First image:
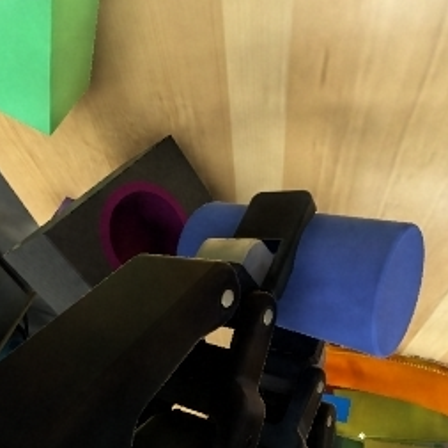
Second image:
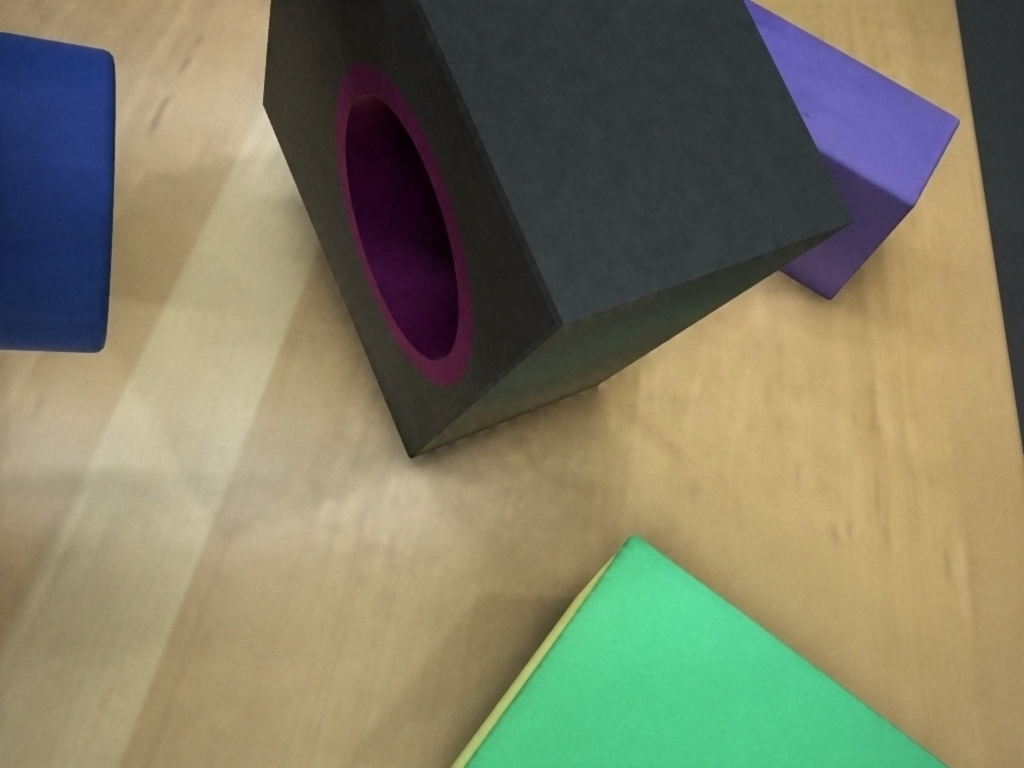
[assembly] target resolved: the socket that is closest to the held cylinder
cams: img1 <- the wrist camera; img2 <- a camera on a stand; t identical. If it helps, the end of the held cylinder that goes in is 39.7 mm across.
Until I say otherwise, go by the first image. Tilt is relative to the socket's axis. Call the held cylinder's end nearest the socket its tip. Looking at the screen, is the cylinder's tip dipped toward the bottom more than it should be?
No

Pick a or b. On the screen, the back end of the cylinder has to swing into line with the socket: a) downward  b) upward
b

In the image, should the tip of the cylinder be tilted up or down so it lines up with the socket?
down

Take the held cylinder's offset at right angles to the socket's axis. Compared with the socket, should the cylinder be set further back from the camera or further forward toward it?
Further back

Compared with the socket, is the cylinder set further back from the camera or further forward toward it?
Further forward

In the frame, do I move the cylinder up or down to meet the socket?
up

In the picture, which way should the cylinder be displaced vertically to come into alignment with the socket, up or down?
Up
